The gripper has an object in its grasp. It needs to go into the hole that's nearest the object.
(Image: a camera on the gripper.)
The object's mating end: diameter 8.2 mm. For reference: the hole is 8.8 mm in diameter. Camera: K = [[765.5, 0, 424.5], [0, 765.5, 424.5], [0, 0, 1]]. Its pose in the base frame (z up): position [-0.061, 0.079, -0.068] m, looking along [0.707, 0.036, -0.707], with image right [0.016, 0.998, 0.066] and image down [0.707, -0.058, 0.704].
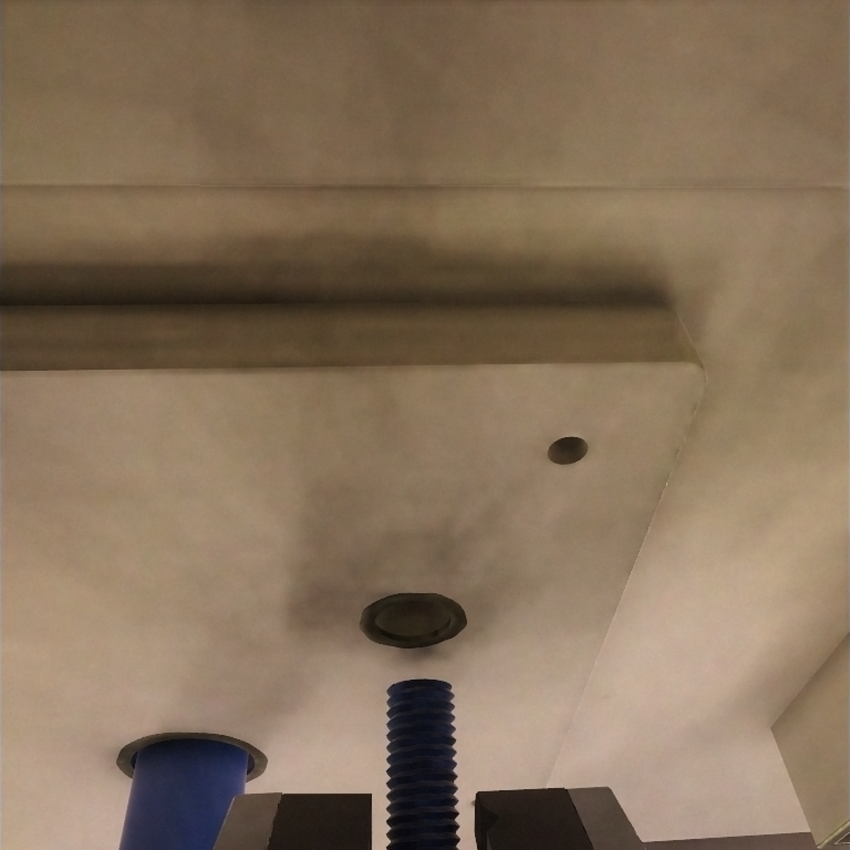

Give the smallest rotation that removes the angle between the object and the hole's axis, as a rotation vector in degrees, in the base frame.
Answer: [-2, -11, 0]
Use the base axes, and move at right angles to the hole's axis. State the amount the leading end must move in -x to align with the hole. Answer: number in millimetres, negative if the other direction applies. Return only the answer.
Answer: 8.7
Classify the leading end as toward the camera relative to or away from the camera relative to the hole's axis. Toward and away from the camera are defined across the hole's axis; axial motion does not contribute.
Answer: Away
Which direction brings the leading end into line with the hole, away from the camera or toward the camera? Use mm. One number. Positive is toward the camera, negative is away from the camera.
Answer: 8.7
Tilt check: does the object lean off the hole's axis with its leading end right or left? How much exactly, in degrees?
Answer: Right, 2°
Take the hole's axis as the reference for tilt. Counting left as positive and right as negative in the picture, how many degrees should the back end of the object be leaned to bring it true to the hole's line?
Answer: -2°
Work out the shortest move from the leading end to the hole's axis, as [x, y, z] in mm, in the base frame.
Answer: [-8.7, -0.5, 0.0]
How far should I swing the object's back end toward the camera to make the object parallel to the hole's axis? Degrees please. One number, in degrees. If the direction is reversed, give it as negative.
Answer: 11
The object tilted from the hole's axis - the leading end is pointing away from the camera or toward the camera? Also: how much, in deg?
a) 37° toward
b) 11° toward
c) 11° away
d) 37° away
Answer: b
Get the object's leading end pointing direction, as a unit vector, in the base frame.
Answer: [-0.19, 0.04, -0.98]
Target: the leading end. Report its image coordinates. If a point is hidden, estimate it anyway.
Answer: (420, 688)
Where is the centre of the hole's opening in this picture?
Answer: (413, 621)
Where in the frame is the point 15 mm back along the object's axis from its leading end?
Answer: (424, 826)
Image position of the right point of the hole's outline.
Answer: (451, 619)
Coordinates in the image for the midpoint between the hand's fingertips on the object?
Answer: (422, 846)
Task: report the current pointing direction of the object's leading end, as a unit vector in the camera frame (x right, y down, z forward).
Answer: [-0.03, -0.83, 0.56]
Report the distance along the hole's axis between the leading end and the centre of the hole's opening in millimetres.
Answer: 4.0 mm
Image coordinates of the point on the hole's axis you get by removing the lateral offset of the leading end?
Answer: (414, 653)
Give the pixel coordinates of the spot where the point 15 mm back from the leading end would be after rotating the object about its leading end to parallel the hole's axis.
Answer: (429, 820)
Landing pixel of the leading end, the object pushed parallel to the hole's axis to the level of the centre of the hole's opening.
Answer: (418, 658)
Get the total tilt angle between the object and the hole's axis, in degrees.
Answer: 11°
